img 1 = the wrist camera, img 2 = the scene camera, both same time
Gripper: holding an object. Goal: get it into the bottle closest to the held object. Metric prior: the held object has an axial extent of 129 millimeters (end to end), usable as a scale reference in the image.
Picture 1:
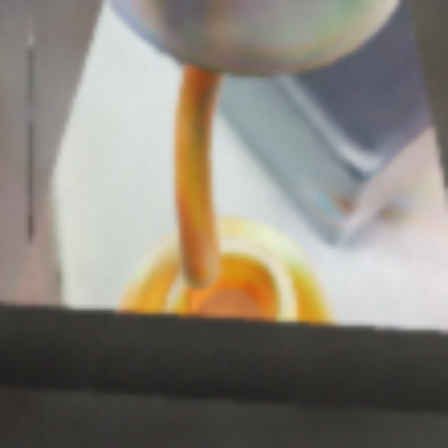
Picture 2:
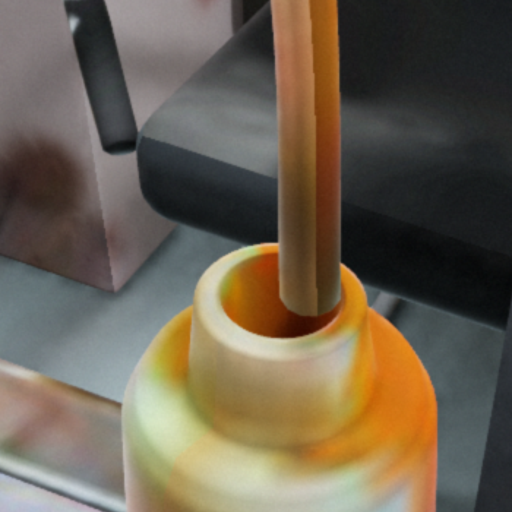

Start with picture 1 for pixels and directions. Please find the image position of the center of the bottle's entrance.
[235, 298]

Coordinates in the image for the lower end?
[200, 272]

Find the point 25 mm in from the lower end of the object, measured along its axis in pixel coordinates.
[208, 197]

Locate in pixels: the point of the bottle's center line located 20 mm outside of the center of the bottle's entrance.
[244, 258]

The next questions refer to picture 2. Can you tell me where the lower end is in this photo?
[311, 297]

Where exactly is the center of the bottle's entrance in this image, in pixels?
[281, 294]

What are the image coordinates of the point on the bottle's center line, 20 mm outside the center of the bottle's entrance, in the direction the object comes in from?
[279, 157]

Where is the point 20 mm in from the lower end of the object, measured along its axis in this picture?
[298, 165]

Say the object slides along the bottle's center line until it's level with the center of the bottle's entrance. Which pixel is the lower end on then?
[310, 328]

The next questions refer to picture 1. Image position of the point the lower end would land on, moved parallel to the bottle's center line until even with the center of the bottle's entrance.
[199, 281]

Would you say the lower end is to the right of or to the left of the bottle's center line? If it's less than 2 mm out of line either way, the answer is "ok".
left

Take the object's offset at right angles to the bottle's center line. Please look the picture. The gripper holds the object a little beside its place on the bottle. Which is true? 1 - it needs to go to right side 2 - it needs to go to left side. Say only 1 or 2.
1

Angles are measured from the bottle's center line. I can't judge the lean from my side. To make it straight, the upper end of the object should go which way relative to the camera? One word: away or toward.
toward

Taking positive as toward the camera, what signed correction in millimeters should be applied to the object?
+1.3 mm

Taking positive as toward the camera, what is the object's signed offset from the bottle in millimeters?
-1.3 mm

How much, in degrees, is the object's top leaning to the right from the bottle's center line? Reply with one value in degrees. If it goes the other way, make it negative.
-1

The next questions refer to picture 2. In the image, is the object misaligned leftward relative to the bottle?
No

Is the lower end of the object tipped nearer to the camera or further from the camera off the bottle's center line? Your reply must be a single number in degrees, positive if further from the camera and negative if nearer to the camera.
6
